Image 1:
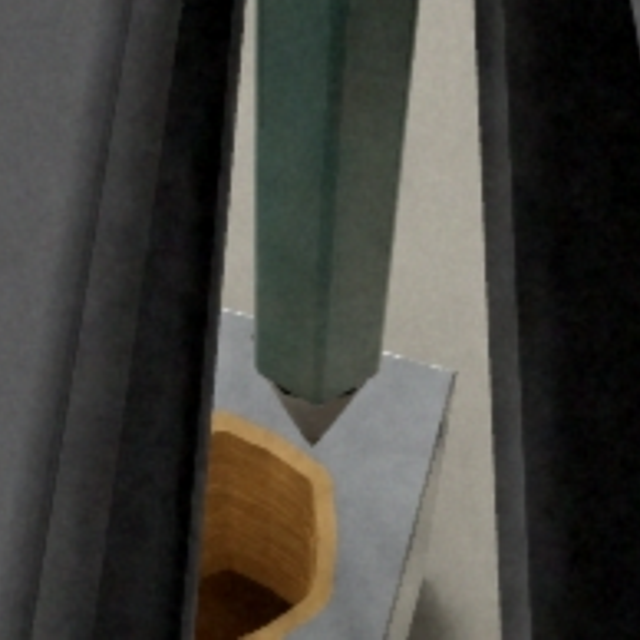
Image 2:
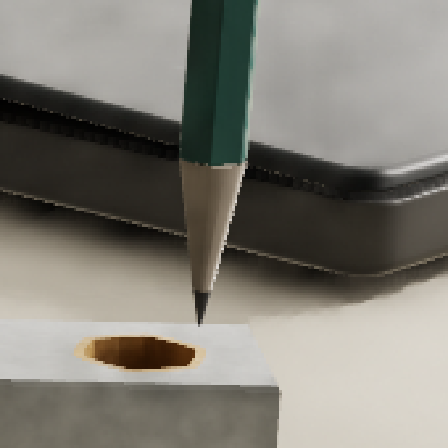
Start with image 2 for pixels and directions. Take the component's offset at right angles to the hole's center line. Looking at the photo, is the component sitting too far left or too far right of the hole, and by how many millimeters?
Too far right, 6 mm

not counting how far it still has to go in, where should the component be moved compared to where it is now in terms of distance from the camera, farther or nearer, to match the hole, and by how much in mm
farther, 3 mm
